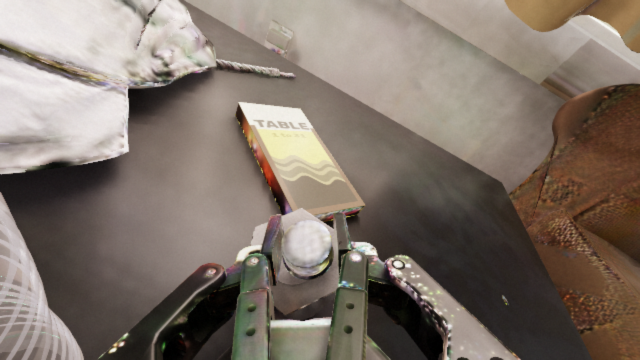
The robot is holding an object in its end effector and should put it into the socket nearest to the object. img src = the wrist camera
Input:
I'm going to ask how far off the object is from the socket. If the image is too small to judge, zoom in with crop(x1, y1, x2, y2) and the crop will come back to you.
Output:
crop(250, 190, 380, 320)
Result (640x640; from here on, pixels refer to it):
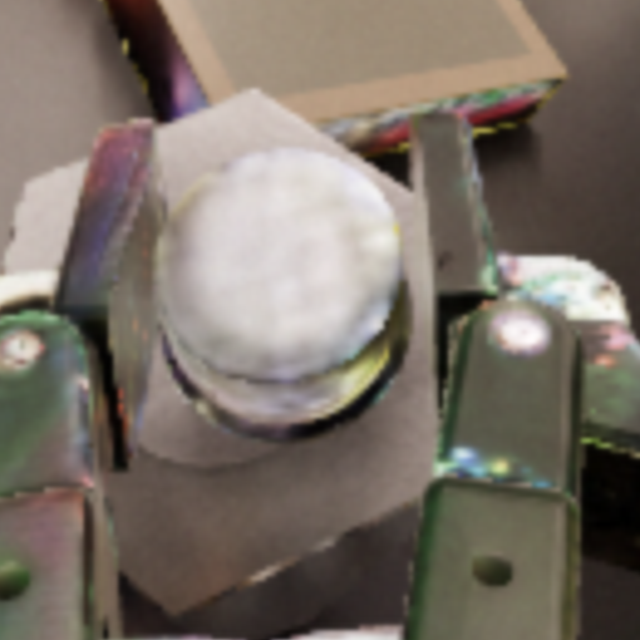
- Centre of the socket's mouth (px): [216, 327]
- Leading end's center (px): [286, 317]
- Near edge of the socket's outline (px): [255, 457]
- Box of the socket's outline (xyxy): [86, 201, 346, 465]
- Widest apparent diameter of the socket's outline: 271 px
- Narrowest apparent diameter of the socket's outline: 253 px
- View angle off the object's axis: 22°
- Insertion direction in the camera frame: [0.02, 0.51, 0.86]
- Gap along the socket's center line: 9 mm
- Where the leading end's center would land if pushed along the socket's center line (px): [290, 336]
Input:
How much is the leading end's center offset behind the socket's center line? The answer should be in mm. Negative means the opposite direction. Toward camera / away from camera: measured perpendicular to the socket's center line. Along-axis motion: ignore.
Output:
-4
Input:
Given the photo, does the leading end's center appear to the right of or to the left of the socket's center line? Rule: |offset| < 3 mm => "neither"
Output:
Right
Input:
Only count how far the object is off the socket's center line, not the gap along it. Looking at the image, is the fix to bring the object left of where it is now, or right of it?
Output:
The fix is to bring it left.
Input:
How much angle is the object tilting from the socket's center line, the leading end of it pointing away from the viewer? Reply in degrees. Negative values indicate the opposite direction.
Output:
-6
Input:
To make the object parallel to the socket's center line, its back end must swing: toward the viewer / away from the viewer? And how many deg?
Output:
Toward, 6°
